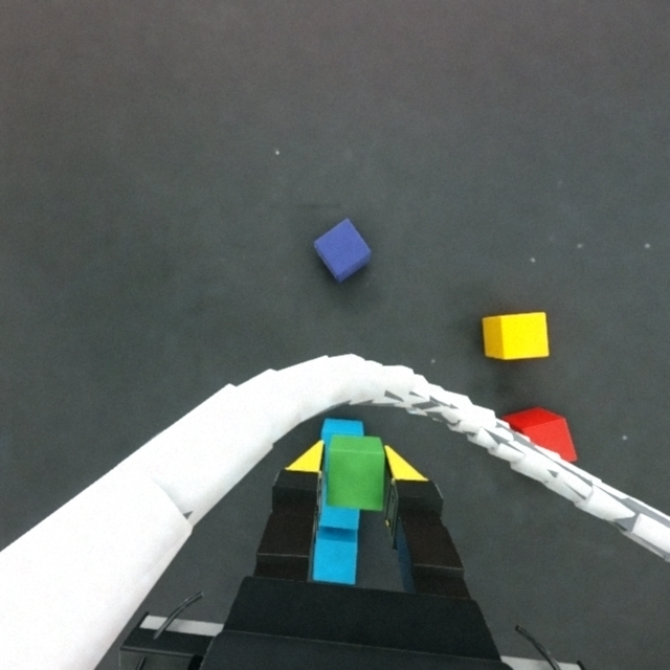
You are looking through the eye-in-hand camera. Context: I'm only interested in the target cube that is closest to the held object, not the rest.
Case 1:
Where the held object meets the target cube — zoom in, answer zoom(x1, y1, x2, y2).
zoom(280, 380, 400, 500)
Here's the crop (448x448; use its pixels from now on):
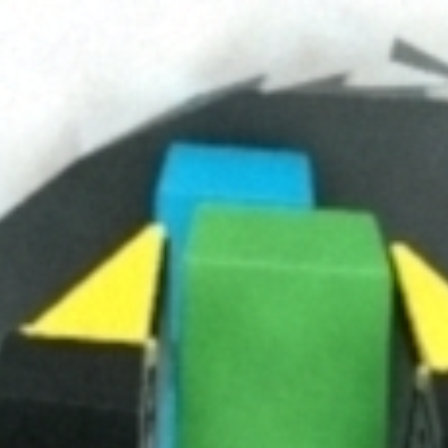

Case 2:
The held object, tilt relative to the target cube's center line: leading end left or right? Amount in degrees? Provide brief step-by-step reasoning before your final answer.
Leading end at (280, 297)
20 mm back along its center line: (281, 344)
If it were straight, that would be at (281, 353)
The difference has a component of 0.4 px left
At about 6.68 px/mm, that's 0.4 / 6.68 = 0.1 mm
Its back end leans asin(0.1 / 20) = 0° that way
Answer: 0°

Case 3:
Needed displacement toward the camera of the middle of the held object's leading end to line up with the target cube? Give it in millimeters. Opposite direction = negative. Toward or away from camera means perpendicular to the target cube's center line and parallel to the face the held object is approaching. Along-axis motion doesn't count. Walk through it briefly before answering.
Leading end at (280, 297), target cube at (230, 270)
Gap along the axis ≈ 26.8 mm
Pushed straight on, it lands at (279, 238)
Its miss has a component of 35.4 px toward the camera
Scale that way ≈ 5.18 px/mm
Offset = 35.4 / 5.18 = 6.8 mm
Answer: -6.8

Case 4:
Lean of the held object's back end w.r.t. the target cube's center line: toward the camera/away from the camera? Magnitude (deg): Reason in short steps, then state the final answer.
Leading end at (280, 297)
20 mm back along its center line: (281, 344)
If it were straight, that would be at (281, 353)
The difference has a component of 9.0 px toward the camera
At about 6.63 px/mm, that's 9.0 / 6.63 = 1.4 mm
Its back end leans asin(1.4 / 20) = 4° that way, so its leading end points away from the camera
Answer: Toward, 4°
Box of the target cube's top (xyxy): [147, 186, 313, 355]
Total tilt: 4°
